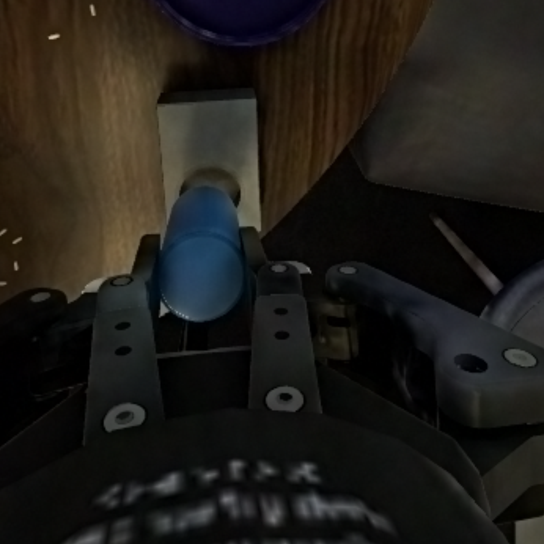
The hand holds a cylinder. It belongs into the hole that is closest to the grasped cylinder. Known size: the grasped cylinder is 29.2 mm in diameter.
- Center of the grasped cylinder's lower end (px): [203, 218]
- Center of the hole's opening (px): [210, 195]
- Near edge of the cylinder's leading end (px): [204, 185]
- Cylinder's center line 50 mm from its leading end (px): [202, 265]
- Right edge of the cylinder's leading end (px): [237, 218]
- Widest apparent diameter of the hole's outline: 61 px
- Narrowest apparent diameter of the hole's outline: 55 px
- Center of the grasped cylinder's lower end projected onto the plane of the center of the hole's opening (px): [205, 191]
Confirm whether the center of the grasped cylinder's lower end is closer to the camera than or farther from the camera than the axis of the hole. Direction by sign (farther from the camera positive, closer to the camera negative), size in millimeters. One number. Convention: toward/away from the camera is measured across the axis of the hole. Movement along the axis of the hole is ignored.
-2.3
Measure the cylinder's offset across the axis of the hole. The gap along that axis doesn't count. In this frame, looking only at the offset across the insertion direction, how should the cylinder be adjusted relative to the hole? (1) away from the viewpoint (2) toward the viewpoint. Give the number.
1
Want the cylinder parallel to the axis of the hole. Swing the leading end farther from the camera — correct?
No
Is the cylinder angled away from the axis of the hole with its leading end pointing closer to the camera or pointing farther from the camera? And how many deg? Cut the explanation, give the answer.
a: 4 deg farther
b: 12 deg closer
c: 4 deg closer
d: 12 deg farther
d
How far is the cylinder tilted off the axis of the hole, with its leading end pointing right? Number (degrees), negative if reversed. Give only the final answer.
0
